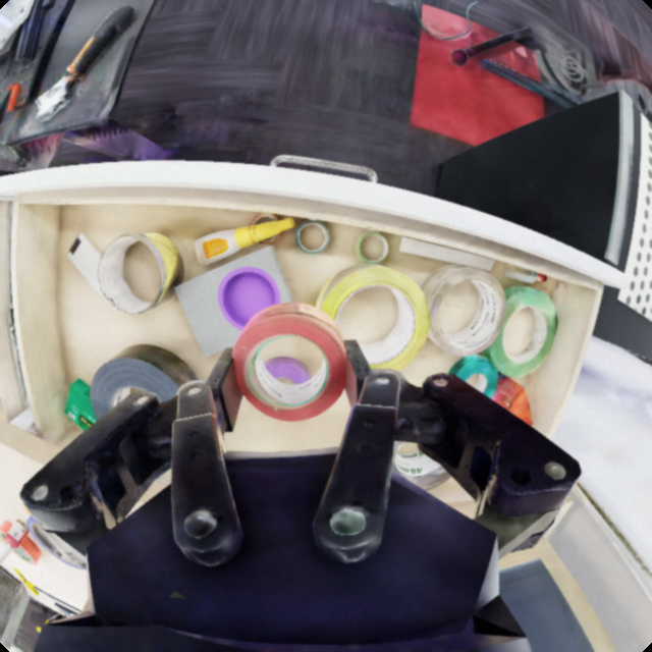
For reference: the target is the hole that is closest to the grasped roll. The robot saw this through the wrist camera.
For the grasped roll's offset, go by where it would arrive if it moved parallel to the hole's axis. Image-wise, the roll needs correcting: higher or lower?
Lower
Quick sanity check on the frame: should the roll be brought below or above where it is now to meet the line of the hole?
Below
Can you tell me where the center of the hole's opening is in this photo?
[248, 300]
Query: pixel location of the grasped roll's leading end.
[292, 355]
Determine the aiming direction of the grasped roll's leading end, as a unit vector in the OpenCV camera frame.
[-0.08, -0.34, 0.94]
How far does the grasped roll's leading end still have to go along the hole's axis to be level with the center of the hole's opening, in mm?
Unclear from this far: about 161 to 193 mm. A closer look would settle it.
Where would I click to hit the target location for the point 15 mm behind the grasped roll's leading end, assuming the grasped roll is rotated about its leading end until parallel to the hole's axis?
[290, 368]
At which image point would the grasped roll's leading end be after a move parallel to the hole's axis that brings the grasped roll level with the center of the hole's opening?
[299, 293]
